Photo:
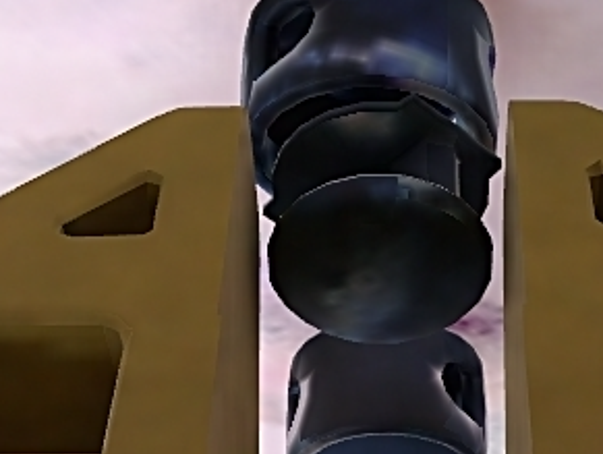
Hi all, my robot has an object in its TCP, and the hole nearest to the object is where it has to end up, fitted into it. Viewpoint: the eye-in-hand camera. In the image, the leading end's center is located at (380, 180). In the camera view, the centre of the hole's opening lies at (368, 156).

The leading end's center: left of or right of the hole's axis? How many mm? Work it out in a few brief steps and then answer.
Leading end at (380, 180), hole at (368, 156)
Gap along the axis ≈ 3.5 mm
Pushed straight in, it lands at (380, 134)
Its miss has a component of 11.9 px right
Scale that way ≈ 16.04 px/mm
Offset = 11.9 / 16.04 = 0.7 mm
So: right, 0.7 mm
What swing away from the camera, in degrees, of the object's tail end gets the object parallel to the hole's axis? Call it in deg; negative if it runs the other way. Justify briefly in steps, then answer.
If it were straight, the object would be seen about 54° from end-on
It's seen about 44° from end-on
Its tail end leans 54 - 44 = 10° toward the camera, so its leading end points away from the camera
So: 10
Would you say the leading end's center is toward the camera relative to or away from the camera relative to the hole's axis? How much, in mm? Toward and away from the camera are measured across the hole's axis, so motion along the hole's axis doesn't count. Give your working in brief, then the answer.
Leading end at (380, 180), hole at (368, 156)
Gap along the axis ≈ 3.5 mm
Pushed straight in, it lands at (380, 134)
Its miss has a component of 21.8 px toward the camera
Scale that way ≈ 9.68 px/mm
Offset = 21.8 / 9.68 = 2.3 mm
So: toward, 2.3 mm
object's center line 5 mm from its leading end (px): (380, 239)
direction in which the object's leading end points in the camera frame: [0.02, -0.66, 0.75]
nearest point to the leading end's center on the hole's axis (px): (368, 201)
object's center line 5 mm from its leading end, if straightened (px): (380, 248)
